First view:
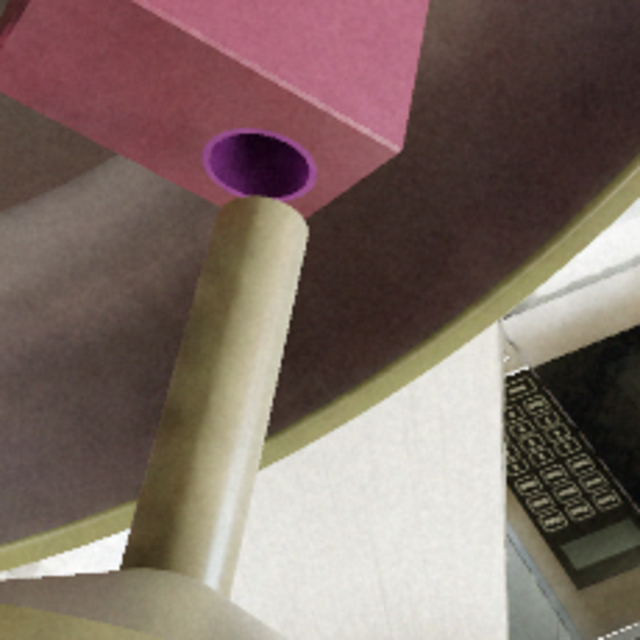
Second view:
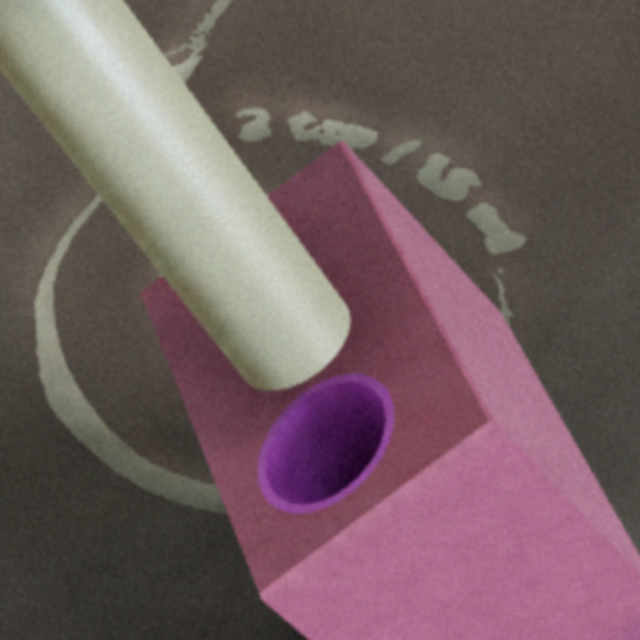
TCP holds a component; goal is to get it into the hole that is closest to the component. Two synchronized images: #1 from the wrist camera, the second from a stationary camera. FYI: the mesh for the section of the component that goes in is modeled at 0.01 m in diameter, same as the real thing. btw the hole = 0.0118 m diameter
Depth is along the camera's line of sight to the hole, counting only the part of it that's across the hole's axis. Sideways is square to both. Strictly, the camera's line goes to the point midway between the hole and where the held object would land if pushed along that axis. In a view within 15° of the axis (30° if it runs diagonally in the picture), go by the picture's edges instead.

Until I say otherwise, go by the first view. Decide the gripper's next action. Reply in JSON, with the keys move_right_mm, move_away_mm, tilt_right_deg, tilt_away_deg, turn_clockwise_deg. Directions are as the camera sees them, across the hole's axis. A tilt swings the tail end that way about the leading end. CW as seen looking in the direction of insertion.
{"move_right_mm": -1.9, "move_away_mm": 3.9, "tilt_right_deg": 0, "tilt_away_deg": 7, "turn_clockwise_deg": 0}
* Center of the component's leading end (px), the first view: (261, 228)
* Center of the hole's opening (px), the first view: (258, 167)
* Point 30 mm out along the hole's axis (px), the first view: (201, 396)
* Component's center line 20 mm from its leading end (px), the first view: (223, 381)
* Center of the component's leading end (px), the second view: (295, 341)
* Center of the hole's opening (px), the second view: (325, 442)
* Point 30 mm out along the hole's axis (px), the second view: (107, 236)
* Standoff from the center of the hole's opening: 11 mm
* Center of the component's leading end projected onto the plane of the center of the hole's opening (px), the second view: (367, 411)
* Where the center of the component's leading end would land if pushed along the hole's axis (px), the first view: (280, 149)
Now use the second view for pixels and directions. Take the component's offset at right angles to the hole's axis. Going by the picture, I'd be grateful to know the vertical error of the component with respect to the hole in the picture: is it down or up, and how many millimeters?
Up, 4 mm
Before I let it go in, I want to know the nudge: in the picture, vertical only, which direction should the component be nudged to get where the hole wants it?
Down
